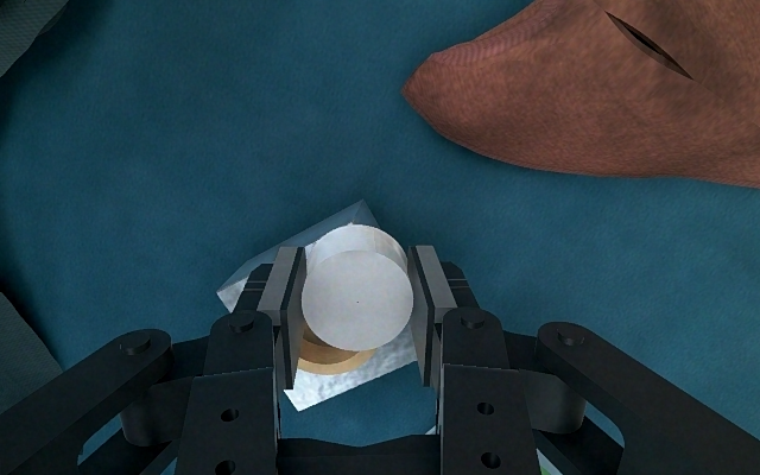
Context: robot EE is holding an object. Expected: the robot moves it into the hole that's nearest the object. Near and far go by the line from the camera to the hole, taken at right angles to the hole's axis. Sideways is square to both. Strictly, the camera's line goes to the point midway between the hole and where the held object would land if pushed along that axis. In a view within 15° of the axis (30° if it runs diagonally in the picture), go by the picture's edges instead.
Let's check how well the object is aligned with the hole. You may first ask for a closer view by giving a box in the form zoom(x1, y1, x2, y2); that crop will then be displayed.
zoom(230, 100, 600, 470)
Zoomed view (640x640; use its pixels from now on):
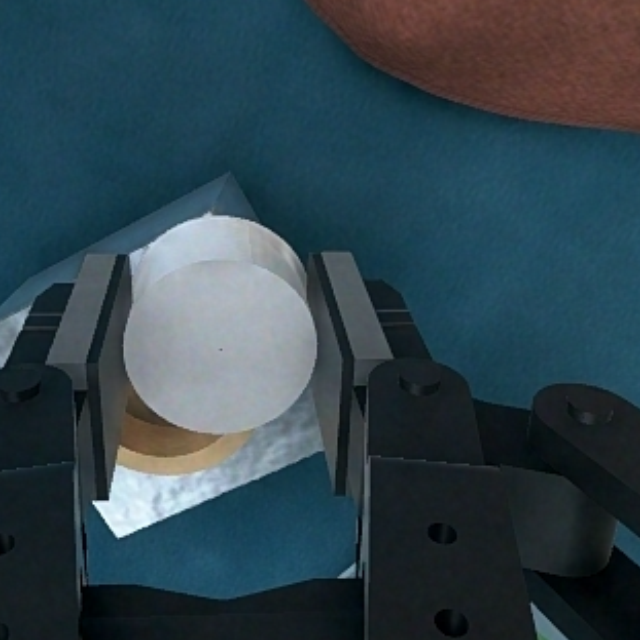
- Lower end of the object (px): [221, 304]
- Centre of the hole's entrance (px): [157, 379]
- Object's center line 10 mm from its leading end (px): [220, 327]
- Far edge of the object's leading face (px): [190, 382]
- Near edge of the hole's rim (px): [185, 301]
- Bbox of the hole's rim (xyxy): [70, 296, 244, 456]
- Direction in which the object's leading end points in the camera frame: [-0.04, -0.31, 0.95]
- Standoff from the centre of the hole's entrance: 2.9 mm
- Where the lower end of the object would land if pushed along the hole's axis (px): [223, 298]
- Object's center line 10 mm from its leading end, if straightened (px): [213, 326]

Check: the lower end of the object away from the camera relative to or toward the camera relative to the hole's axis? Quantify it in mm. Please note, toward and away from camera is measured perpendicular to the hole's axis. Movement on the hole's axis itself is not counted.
20.2 mm toward

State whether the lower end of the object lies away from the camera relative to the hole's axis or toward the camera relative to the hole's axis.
Toward

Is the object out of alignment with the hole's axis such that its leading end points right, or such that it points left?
Left

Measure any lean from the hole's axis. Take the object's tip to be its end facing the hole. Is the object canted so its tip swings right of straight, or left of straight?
Left
